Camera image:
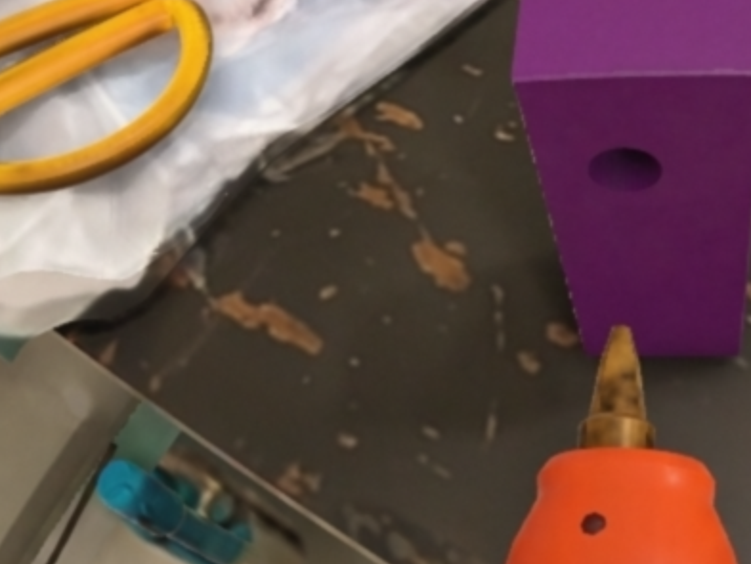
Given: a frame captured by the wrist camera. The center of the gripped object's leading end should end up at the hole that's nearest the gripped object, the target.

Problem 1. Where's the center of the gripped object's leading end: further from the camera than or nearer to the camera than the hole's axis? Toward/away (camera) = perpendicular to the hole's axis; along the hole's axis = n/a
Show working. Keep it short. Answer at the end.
Leading end at [621, 328], hole at [624, 170]
Gap along the axis ≈ 28.5 mm
Pushed straight in, it lands at [625, 160]
Its miss has a component of 9.8 px nearer to the camera
Scale that way ≈ 3.93 px/mm
Offset = 9.8 / 3.93 = 2.5 mm
So: Nearer
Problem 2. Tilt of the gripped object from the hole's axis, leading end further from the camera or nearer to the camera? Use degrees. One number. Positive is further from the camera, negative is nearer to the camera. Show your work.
If it were straight, the gripped object would be seen about 63° from end-on
It's seen about 68° from end-on
Its back end leans 68 - 63 = 5° further from the camera, so its leading end points nearer to the camera
So: -5
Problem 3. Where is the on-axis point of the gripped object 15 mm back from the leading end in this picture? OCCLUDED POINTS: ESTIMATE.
[616, 435]
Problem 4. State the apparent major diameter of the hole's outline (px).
75 px
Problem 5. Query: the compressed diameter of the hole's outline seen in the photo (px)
44 px
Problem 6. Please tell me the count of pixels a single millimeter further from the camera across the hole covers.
3.9
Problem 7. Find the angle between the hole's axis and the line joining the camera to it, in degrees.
53°
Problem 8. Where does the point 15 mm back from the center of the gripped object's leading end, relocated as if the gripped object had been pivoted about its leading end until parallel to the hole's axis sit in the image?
[617, 432]
